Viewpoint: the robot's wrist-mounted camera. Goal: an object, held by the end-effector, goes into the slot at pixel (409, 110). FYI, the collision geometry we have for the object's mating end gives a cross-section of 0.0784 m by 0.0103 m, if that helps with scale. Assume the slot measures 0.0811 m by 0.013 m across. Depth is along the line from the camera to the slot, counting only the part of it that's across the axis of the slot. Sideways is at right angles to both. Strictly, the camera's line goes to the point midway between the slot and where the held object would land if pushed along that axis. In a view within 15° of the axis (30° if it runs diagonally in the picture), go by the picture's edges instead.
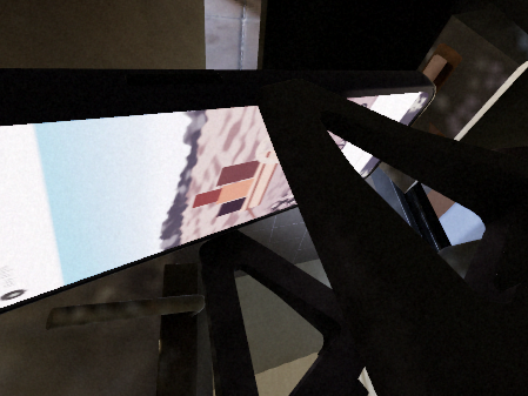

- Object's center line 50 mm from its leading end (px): (318, 150)
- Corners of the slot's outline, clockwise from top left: (436, 52), (454, 66), (388, 155), (376, 142)
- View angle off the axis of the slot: 36°
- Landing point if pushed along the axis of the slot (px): (427, 112)

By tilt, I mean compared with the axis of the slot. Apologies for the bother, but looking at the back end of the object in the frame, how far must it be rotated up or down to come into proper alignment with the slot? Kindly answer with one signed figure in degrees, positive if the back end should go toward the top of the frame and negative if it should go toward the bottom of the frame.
-12°

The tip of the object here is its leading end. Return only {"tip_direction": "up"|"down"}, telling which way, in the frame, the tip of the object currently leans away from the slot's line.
{"tip_direction": "down"}

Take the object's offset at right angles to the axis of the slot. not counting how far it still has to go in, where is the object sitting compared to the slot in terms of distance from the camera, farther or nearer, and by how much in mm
nearer, 10.6 mm

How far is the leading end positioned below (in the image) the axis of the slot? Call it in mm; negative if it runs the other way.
7.1

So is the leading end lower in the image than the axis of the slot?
Yes
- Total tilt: 13°
